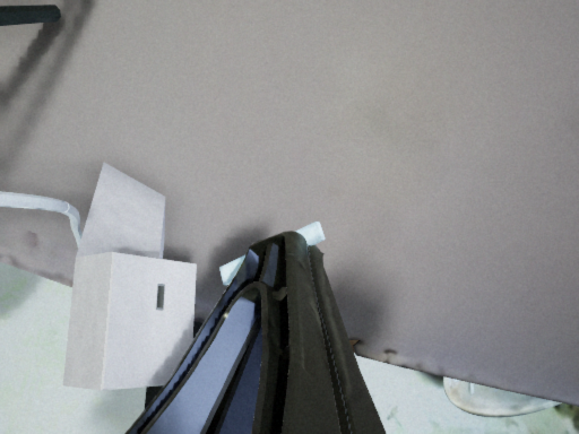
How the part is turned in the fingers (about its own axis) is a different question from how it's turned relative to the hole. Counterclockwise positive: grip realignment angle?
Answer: -24°

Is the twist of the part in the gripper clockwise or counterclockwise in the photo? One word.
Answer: counterclockwise

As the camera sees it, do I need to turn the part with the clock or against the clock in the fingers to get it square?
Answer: with

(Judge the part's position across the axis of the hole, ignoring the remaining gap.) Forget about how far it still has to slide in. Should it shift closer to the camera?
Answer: Yes

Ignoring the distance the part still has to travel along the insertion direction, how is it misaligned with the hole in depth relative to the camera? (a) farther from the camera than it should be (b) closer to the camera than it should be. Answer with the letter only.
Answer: a

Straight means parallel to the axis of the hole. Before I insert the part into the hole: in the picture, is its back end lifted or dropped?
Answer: Lifted

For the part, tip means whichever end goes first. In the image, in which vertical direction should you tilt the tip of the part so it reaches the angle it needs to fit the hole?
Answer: Up

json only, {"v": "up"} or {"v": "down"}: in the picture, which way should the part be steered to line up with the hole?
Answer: {"v": "down"}
